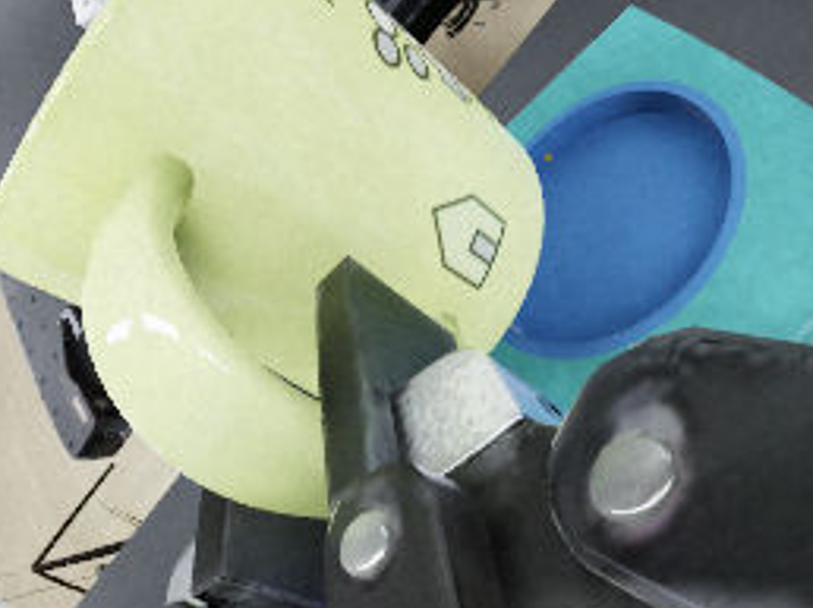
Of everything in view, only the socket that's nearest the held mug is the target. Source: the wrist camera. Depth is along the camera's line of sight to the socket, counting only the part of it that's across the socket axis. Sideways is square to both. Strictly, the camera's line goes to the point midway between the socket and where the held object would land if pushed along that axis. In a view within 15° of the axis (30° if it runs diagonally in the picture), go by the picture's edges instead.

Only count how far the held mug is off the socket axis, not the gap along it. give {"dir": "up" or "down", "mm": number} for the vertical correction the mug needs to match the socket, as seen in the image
{"dir": "up", "mm": 44.6}

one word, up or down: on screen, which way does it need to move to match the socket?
up

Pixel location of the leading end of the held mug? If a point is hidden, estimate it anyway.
[407, 259]

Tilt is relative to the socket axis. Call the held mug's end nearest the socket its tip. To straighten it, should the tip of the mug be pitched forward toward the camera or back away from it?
The tip should be pitched forward toward the camera.

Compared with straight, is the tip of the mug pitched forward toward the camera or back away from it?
The tip is pitched back away from the camera.

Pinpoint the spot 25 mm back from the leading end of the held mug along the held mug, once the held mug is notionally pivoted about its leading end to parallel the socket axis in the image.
[334, 211]

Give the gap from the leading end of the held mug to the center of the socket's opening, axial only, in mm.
36.9

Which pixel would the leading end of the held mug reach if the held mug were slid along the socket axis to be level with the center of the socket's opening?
[493, 315]

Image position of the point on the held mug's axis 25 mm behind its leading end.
[338, 216]

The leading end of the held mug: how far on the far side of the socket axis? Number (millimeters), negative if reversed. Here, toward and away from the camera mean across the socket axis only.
3.6

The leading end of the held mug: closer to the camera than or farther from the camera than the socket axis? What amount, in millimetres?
3.6 mm farther

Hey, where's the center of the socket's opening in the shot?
[593, 204]

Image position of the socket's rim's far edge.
[519, 161]

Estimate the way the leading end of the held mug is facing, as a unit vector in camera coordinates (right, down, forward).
[0.68, 0.45, 0.58]

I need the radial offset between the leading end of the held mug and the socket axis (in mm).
44.8
